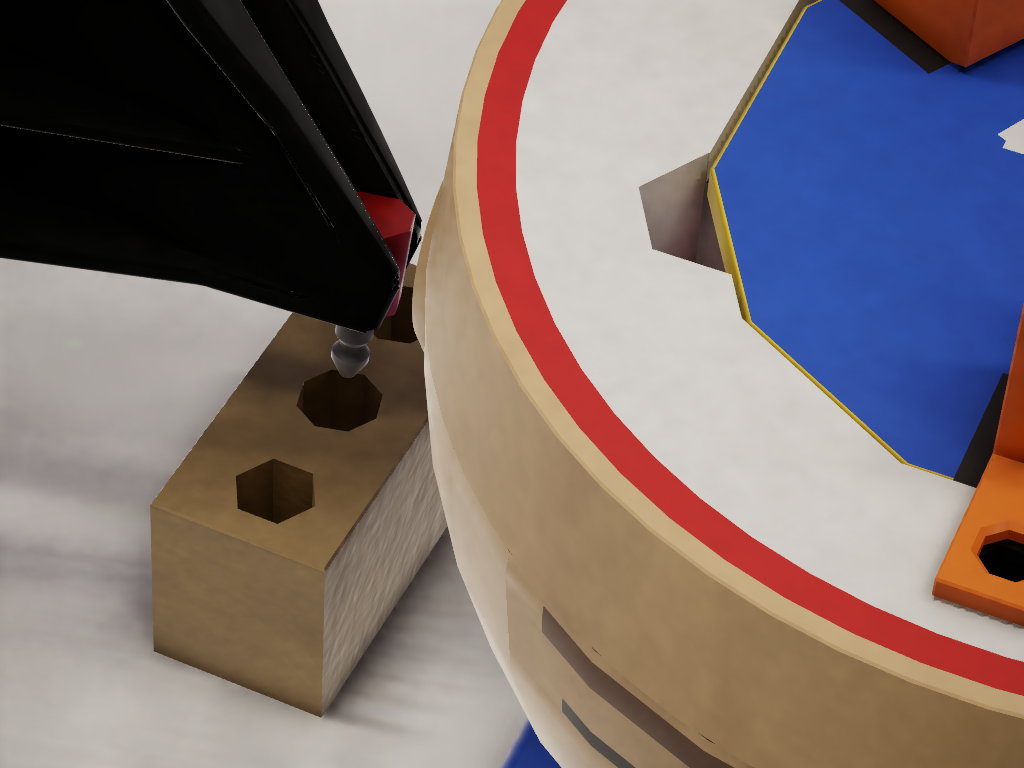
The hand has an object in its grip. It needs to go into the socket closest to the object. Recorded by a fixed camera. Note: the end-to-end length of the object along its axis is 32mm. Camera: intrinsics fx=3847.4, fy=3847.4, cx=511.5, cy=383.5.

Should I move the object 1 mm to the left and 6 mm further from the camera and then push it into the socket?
No. Tilt the object's tail end 6.6° to the left and 7.9° nearer to the camera, pivoting on its lower end. Then make that move, and push it straight in.
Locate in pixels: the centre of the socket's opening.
(339, 400)
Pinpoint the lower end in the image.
(346, 374)
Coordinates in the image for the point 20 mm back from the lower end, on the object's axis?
(364, 273)
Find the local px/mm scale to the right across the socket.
6.2
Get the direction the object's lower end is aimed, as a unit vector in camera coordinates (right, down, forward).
[-0.16, 0.78, 0.60]
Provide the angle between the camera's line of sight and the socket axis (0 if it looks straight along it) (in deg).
44.3
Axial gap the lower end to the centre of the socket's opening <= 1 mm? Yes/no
No
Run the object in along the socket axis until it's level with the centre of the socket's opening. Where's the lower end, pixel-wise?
(345, 426)
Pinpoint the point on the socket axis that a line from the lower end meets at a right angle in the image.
(341, 348)
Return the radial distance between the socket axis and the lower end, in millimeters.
6
